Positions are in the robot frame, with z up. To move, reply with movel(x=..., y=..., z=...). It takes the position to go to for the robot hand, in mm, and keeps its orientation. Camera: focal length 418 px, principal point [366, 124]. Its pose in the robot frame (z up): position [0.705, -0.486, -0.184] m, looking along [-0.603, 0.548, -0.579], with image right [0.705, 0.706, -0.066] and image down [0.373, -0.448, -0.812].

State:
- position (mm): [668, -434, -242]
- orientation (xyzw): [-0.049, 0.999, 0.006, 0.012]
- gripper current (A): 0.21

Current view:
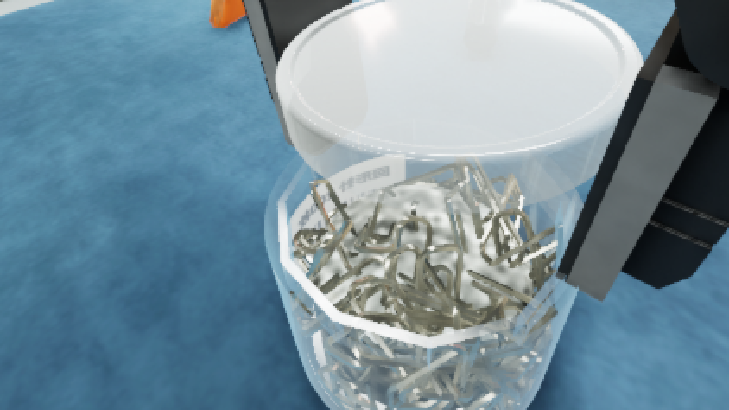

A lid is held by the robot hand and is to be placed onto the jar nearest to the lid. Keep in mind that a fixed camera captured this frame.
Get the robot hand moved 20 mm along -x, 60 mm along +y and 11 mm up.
movel(x=648, y=-374, z=-231)
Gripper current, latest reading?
0.21 A
